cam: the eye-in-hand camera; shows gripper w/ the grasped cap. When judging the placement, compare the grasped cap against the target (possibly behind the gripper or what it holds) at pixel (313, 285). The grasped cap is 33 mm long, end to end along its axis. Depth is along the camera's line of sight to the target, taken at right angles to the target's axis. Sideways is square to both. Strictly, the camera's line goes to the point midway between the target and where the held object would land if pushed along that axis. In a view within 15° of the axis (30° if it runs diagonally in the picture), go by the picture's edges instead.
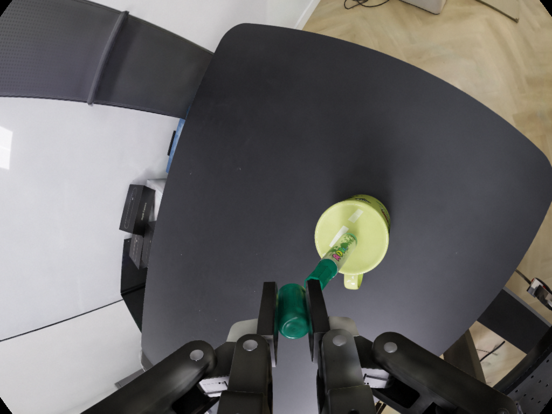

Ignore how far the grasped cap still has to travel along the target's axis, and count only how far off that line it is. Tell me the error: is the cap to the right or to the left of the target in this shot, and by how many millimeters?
To the left, 5.0 millimeters
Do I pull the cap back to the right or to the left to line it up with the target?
right
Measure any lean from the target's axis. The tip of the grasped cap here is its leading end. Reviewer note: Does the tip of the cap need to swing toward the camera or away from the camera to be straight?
The tip needs to swing 18° toward the camera.
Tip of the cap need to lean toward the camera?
Yes
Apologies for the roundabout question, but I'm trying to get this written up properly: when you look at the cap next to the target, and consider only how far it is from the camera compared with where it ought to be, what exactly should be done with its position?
Move it closer to the camera
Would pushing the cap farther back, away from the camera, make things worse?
Yes
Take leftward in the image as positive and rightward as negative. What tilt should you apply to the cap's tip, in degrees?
-20°
